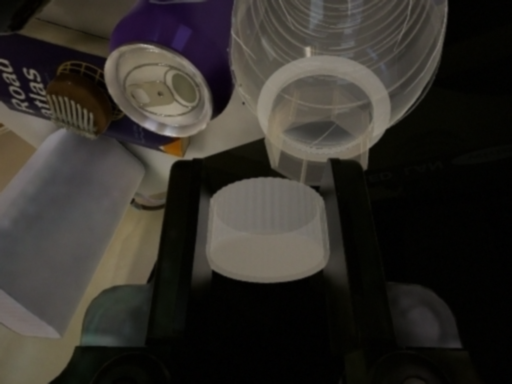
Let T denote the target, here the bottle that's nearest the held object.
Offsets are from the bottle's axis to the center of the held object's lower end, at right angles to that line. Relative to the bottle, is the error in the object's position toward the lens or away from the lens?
Away from the lens
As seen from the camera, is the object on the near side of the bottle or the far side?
far
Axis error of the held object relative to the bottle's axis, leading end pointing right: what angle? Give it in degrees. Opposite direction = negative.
-11
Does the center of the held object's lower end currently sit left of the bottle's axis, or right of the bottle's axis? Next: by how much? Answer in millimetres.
9.2 mm left
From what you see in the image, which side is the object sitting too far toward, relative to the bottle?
The left
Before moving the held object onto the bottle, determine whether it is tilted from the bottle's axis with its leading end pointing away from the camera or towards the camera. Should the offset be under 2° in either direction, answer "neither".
neither
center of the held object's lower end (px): (266, 211)
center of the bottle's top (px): (316, 155)
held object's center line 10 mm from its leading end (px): (266, 248)
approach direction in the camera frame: [0.20, -0.79, 0.57]
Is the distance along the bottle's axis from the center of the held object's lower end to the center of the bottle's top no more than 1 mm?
no
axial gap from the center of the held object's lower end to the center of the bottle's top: 7.9 mm
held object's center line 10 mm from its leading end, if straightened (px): (258, 247)
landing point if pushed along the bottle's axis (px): (271, 186)
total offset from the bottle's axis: 17.3 mm
